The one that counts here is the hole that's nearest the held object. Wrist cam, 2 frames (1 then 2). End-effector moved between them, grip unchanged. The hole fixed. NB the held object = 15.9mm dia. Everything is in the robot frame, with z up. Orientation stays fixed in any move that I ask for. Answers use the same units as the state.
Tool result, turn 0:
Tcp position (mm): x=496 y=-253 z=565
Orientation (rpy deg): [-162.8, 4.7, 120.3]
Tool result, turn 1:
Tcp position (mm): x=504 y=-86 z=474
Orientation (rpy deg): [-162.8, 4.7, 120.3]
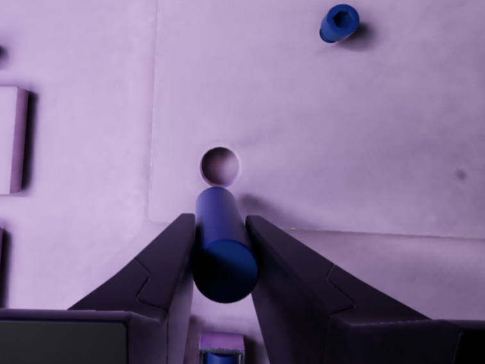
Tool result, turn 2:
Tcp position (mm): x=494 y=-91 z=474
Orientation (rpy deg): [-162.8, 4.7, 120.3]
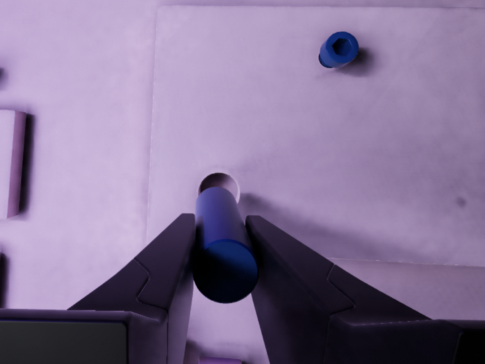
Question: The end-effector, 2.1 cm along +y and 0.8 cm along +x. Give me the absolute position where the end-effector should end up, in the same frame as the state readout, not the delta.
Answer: x=502 y=-70 z=474
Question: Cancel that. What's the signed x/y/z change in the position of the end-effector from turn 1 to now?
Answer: x=-10 y=-5 z=0
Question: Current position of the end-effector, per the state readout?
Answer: x=494 y=-91 z=474
